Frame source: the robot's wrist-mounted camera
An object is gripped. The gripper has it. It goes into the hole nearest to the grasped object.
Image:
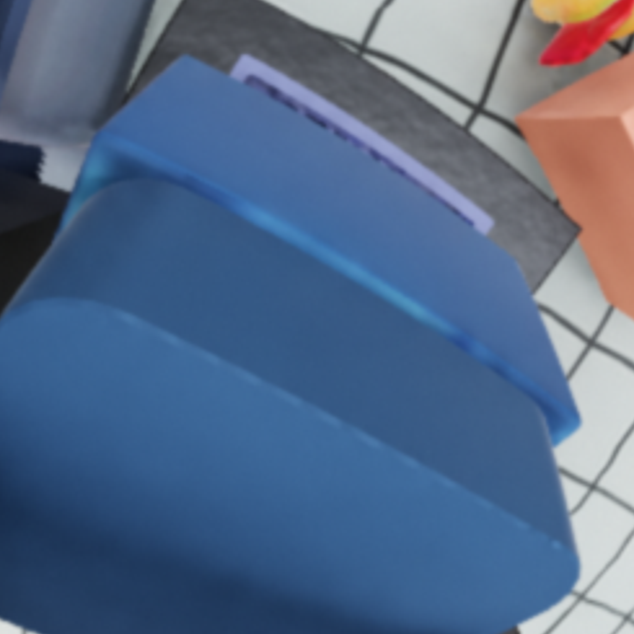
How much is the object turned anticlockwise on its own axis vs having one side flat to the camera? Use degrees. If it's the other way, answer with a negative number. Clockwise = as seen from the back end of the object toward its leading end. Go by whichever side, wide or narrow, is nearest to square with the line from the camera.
-22

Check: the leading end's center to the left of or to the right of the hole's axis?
Left

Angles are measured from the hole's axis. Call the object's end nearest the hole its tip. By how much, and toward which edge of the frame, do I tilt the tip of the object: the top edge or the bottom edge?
19° toward the bottom edge

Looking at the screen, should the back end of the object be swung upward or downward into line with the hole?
upward
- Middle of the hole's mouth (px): [295, 253]
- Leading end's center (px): [267, 294]
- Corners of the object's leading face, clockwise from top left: [181, 52], [518, 261], [316, 461], [55, 336]
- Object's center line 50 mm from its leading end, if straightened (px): [239, 423]
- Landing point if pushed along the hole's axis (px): [276, 249]
